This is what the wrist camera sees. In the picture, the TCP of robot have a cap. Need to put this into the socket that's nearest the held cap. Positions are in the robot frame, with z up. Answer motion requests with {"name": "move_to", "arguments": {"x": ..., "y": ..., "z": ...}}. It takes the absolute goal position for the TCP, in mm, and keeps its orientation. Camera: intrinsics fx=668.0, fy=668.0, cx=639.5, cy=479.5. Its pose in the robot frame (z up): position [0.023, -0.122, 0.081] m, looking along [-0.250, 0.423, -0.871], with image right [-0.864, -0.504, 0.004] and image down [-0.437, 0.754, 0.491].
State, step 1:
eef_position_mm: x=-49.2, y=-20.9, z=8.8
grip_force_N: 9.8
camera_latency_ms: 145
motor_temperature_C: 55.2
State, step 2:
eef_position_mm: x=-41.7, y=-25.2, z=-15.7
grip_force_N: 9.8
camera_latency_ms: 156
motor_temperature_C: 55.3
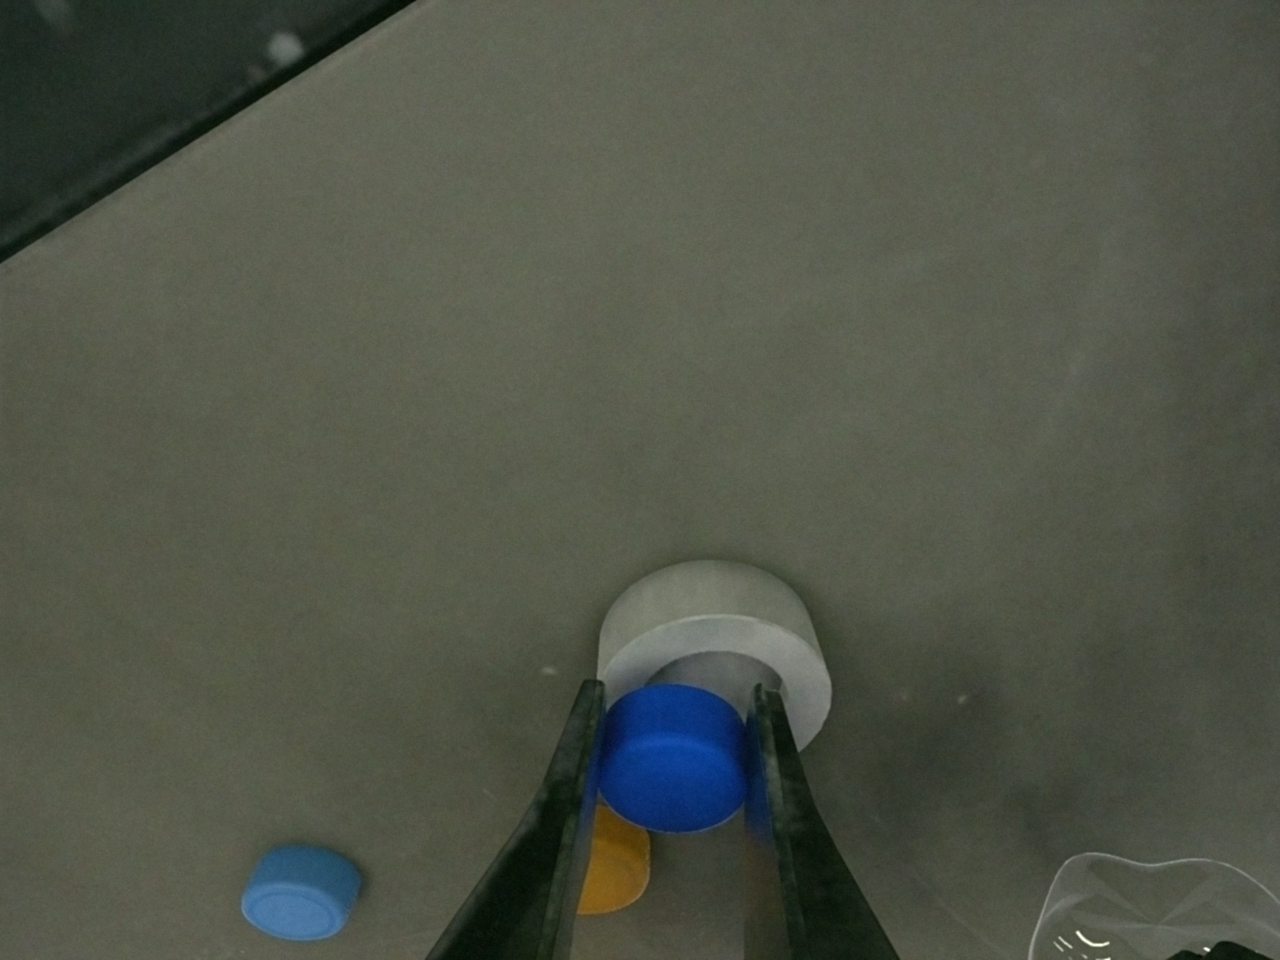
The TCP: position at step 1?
x=-49.2, y=-20.9, z=8.8
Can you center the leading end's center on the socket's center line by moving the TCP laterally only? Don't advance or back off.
{"name": "move_to", "arguments": {"x": -51.6, "y": -27.5, "z": -15.7}}
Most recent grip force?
9.8 N
